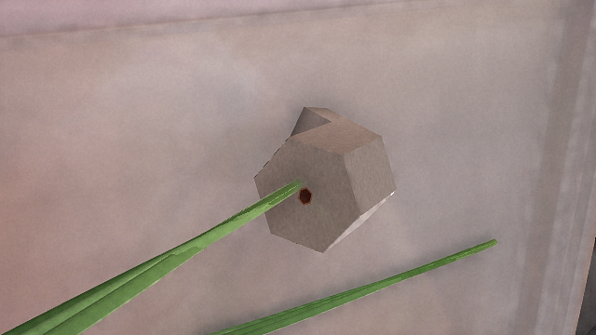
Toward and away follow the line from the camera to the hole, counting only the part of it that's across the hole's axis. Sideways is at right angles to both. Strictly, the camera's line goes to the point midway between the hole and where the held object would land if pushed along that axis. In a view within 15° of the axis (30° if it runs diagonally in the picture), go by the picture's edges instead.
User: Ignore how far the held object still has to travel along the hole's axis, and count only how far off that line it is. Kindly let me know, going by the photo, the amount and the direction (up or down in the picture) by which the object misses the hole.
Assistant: Up, 4 mm
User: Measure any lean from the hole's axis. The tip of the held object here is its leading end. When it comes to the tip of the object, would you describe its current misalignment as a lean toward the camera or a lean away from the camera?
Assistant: Away
